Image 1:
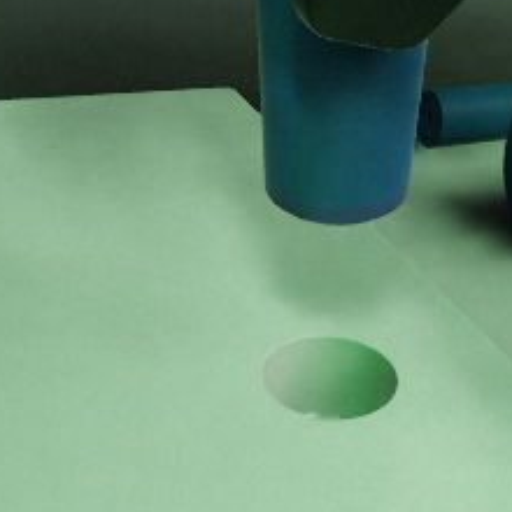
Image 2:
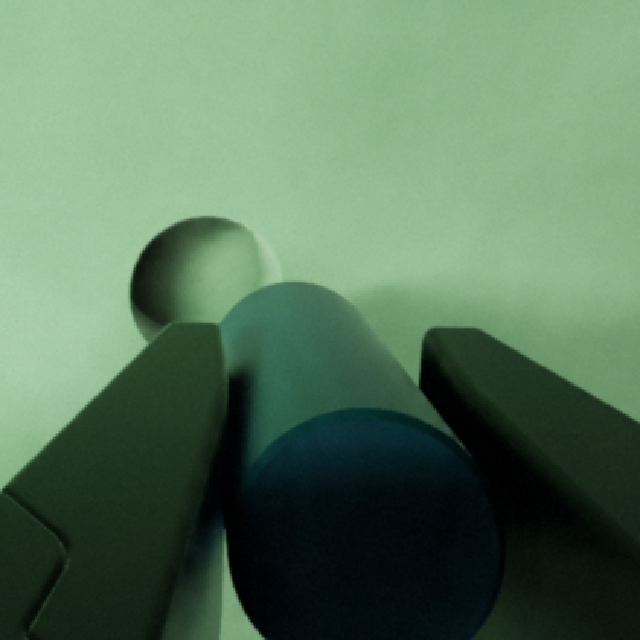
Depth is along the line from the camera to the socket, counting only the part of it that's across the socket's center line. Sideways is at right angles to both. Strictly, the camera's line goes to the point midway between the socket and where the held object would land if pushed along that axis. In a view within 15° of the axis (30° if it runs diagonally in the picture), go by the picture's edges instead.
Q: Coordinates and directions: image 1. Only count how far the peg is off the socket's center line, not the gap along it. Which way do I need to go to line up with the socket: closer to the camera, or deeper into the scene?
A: Closer to the camera.
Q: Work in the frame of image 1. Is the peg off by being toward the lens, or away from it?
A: Away from the lens, 5.0 mm.
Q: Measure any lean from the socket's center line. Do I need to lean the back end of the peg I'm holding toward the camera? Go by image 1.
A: No.
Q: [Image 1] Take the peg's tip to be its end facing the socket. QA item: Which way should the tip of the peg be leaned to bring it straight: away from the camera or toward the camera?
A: The tip should be leaned 8.9° toward the camera.
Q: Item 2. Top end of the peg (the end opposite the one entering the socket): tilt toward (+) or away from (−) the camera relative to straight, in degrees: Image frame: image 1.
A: 8.9°
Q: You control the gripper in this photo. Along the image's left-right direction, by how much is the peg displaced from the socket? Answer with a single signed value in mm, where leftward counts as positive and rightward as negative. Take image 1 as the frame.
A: +1.2 mm
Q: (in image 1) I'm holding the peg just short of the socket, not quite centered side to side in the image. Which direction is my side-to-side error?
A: Leftward.
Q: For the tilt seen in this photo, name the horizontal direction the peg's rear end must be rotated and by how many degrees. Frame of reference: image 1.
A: Right, 2.0°
